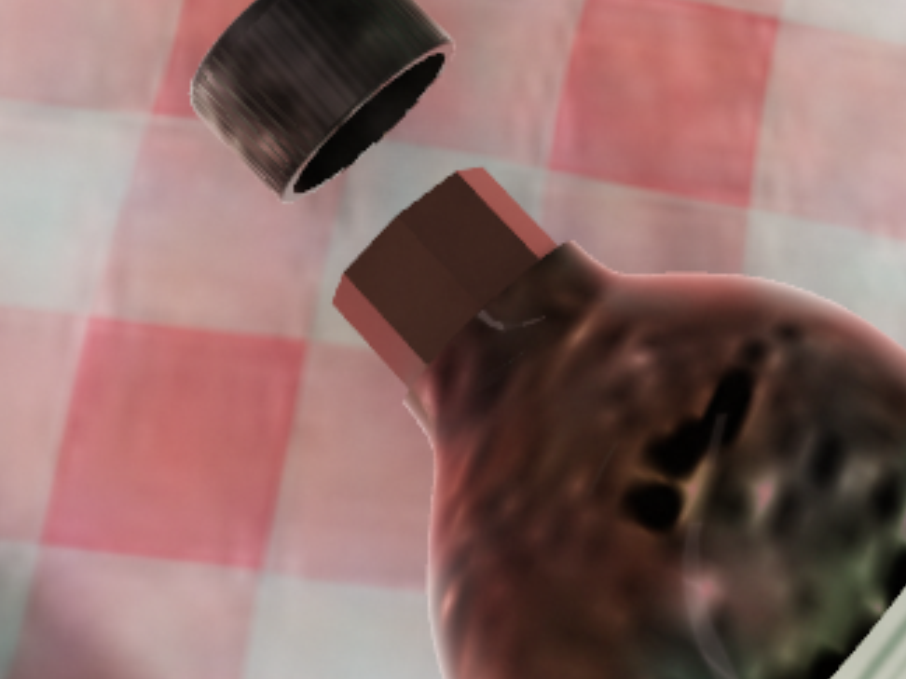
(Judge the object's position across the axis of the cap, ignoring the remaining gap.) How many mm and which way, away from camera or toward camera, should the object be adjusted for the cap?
4.4 mm away from the camera.

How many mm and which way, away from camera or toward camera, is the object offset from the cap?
4.4 mm toward the camera.

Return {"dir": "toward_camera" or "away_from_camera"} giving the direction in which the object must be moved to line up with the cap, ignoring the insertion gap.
{"dir": "away_from_camera"}

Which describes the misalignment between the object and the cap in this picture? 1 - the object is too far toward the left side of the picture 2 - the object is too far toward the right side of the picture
1

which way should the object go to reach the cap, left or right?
right

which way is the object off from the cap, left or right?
left

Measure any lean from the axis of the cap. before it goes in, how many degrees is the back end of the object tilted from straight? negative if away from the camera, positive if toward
+6°

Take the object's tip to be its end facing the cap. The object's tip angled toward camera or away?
away

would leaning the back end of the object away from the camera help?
yes
